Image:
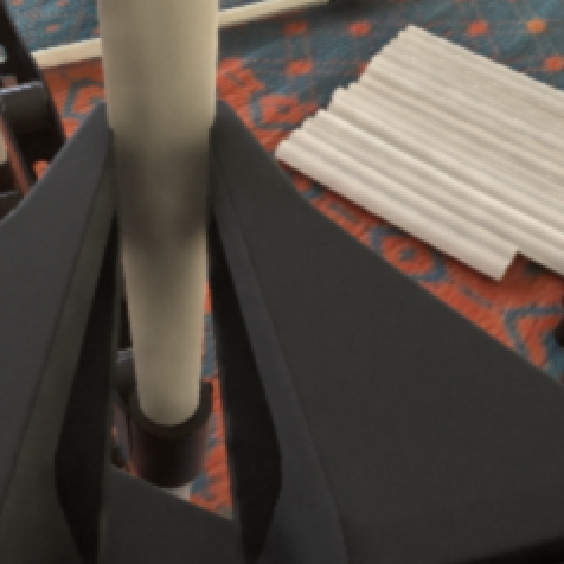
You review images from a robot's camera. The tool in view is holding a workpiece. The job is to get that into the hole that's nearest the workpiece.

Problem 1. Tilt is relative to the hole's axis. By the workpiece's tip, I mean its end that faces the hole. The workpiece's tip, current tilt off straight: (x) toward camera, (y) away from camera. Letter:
y
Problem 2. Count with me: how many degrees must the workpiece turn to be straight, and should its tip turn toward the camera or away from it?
7 degrees, toward the camera.
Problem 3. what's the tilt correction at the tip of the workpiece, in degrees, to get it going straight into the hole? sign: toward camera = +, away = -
+7°
